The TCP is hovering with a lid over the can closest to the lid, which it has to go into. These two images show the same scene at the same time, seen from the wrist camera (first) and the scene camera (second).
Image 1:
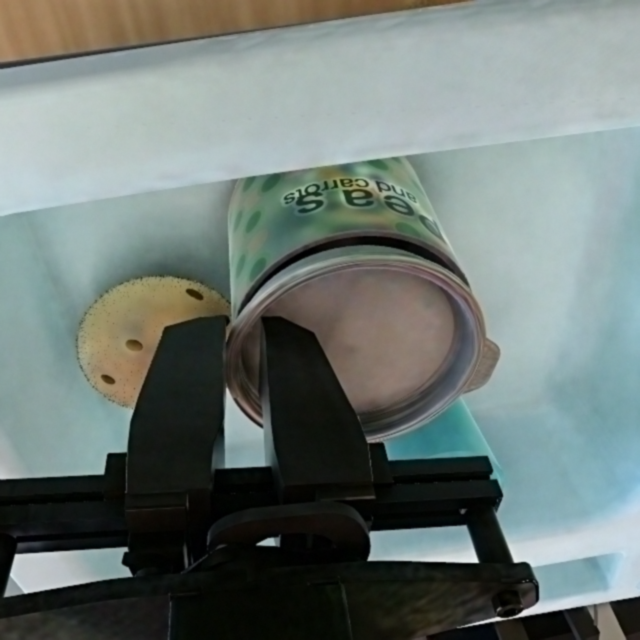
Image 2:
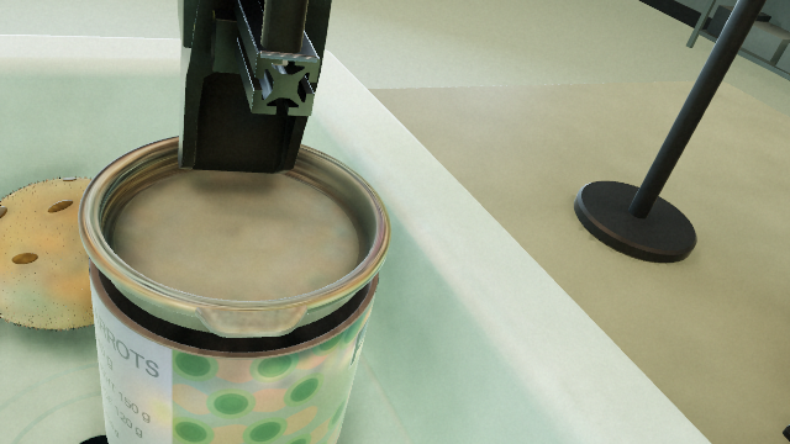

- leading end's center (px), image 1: (351, 339)
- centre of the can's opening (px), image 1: (354, 332)
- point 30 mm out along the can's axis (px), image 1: (376, 420)
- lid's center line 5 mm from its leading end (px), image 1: (354, 352)
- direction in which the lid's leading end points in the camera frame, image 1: [-0.12, -0.65, 0.75]
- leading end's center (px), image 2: (242, 239)
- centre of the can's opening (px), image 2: (243, 250)
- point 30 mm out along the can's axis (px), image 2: (253, 135)
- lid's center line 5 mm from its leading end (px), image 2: (244, 221)
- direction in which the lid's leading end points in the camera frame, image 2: [-0.20, 0.79, 0.57]
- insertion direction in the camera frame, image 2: [-0.21, 0.79, 0.57]
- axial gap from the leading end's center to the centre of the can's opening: 0.2 cm
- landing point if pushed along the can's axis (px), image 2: (241, 247)
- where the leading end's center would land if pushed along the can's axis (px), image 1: (349, 333)
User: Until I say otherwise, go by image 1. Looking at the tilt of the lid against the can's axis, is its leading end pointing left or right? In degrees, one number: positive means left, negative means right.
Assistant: 0
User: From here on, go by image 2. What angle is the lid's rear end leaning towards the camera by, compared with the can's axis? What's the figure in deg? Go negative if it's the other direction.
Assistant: 0
